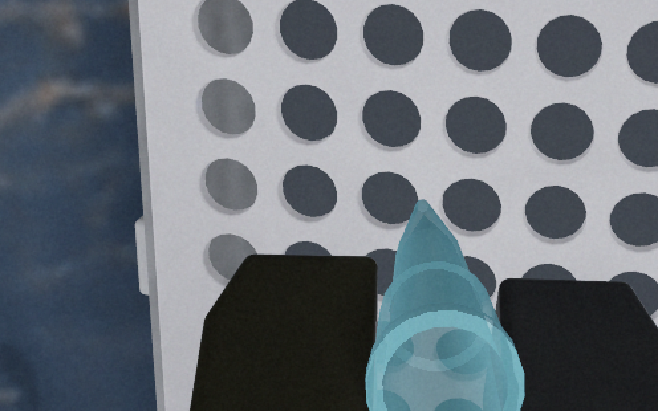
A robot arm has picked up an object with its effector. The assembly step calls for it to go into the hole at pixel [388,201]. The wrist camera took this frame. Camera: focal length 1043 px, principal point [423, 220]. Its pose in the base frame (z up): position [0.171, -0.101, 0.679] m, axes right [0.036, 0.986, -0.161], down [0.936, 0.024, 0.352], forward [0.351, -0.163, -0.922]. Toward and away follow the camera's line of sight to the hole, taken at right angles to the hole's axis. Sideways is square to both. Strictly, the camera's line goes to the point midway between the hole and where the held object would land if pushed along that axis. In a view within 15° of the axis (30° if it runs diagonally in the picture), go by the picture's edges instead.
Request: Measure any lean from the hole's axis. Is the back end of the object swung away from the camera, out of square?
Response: No
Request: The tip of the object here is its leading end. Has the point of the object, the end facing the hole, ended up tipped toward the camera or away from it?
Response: Away from it
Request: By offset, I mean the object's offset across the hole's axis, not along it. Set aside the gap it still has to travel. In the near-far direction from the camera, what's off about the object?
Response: It's too near the camera.
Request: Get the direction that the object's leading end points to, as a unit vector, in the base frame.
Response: [0.19, -0.18, -0.96]
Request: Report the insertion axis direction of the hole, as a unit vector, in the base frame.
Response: [0.00, 0.00, -1.00]
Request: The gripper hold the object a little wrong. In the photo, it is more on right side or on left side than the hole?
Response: Right side
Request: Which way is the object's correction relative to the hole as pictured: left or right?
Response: Left
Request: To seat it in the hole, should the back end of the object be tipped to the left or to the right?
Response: left
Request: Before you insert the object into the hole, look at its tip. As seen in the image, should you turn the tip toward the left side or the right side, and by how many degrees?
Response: The right side, 4 degrees
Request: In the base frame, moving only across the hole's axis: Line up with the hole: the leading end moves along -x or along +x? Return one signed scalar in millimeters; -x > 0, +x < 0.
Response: -0.6
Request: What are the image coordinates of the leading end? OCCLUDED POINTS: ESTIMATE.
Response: [422, 205]
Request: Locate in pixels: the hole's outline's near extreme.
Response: [401, 175]
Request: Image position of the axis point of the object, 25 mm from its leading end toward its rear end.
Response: [427, 242]
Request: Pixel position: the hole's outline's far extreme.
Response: [375, 226]
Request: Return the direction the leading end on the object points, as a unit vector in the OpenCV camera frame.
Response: [-0.02, -0.16, 0.99]
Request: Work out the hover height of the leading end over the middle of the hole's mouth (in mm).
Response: 2.8
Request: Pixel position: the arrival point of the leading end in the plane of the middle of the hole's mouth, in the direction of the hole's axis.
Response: [426, 197]
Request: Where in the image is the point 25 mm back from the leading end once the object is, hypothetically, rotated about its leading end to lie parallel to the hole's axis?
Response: [382, 288]
